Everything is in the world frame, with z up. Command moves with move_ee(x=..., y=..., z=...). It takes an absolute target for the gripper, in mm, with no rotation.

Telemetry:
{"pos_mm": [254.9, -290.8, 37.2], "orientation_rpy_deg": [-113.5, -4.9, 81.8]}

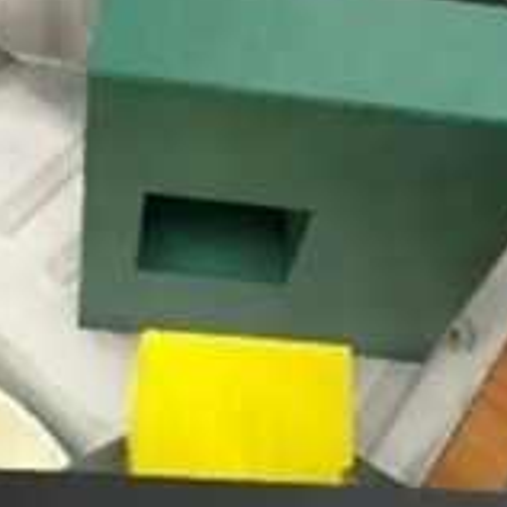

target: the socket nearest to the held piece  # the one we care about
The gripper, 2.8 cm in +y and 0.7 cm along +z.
move_ee(x=254.9, y=-262.8, z=44.2)
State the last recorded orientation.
[-113.5, -4.9, 81.8]
